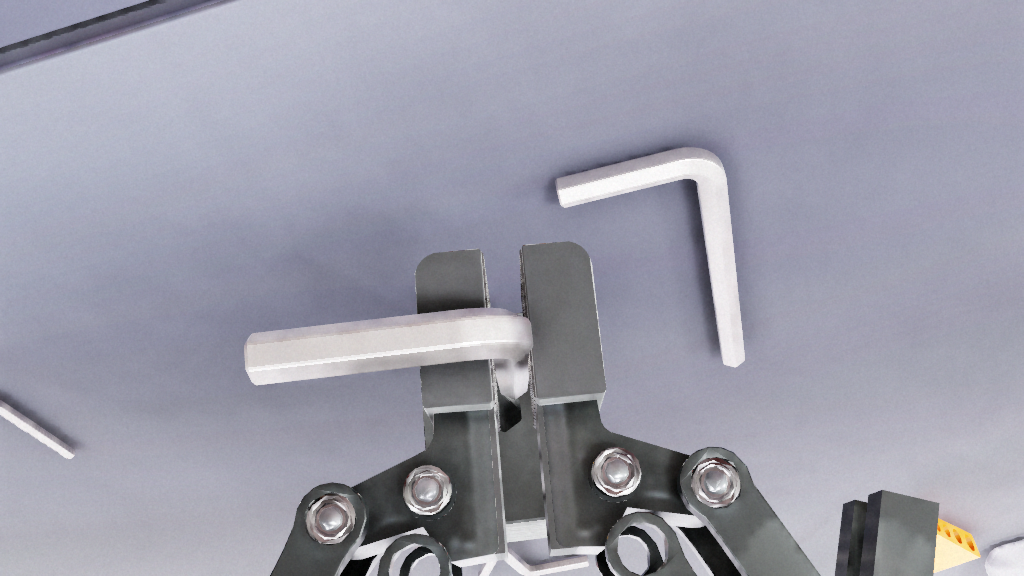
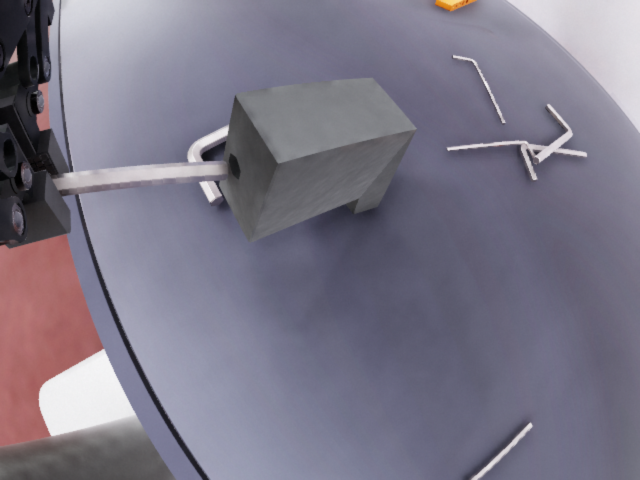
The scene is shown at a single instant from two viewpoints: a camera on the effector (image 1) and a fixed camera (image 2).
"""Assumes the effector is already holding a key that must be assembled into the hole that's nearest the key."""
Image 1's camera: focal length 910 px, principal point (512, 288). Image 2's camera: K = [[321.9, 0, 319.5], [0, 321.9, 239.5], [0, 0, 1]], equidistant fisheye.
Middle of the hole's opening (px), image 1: (502, 412)
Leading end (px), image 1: (513, 384)
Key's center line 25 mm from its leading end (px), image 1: (512, 371)
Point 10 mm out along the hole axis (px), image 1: (489, 401)
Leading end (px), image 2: (226, 170)
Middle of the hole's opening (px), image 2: (234, 166)
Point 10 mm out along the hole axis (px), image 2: (198, 177)
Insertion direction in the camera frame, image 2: [0.79, -0.36, 0.50]
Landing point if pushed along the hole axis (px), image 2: (228, 169)
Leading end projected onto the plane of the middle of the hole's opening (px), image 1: (514, 385)
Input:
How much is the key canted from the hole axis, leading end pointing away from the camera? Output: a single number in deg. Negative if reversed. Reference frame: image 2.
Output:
1
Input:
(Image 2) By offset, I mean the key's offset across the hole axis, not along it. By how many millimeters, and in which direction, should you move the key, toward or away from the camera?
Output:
5.1 mm toward the camera
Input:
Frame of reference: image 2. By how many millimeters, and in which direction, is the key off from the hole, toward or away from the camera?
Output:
5.1 mm away from the camera
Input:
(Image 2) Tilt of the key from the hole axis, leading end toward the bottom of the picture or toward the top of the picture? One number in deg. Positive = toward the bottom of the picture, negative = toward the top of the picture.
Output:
14
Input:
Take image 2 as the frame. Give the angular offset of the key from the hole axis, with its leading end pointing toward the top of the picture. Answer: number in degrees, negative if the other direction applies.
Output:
-14
